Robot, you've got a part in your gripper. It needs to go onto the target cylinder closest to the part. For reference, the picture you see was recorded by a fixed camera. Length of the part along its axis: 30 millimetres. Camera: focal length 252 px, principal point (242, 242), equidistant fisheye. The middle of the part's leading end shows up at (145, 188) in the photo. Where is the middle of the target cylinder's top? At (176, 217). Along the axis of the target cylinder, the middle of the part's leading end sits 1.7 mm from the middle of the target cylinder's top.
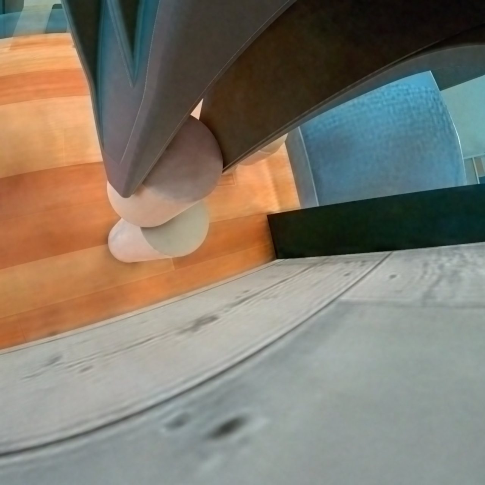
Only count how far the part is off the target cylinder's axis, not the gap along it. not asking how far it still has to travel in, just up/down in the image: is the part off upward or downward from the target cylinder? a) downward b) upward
b
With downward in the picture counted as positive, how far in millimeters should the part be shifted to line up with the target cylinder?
+9.0 mm
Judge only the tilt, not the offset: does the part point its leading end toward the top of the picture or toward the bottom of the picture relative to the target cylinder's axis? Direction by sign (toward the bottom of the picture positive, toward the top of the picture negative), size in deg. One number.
4
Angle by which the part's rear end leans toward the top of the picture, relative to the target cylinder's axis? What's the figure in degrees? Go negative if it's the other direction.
4
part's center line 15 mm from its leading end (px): (160, 171)
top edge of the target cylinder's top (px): (178, 180)
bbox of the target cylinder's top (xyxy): [138, 180, 209, 256]
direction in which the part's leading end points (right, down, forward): [-0.62, 0.16, 0.77]
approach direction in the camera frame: [-0.61, 0.10, 0.79]
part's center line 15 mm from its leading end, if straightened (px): (159, 174)
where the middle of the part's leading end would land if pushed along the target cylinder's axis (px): (144, 189)
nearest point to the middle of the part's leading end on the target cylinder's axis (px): (177, 216)
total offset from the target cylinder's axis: 16.1 mm
